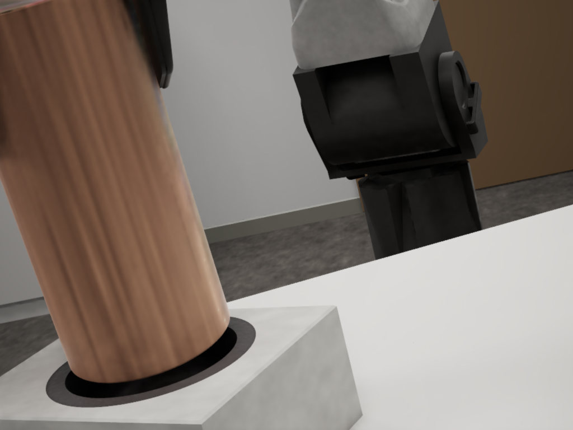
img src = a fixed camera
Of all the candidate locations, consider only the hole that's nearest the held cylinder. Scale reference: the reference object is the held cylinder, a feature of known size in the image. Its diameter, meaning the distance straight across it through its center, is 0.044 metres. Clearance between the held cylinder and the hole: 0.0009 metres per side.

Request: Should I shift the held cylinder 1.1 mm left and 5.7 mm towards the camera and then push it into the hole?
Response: No. Tilt the held cylinder's top 2.8 deg right and 6.6 deg away from the camera, pivoting on its lower end. Then make that move, and slide it straight in.
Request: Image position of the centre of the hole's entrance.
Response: [151, 358]
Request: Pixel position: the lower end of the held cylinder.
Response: [150, 338]
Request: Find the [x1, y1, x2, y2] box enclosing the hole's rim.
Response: [65, 323, 237, 398]
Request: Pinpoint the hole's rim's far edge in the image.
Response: [144, 332]
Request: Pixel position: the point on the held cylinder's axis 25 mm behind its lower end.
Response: [121, 254]
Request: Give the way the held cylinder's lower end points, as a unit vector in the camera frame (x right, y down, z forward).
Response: [0.25, 0.90, 0.36]
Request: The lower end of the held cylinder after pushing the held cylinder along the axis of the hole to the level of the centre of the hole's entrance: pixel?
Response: [153, 350]
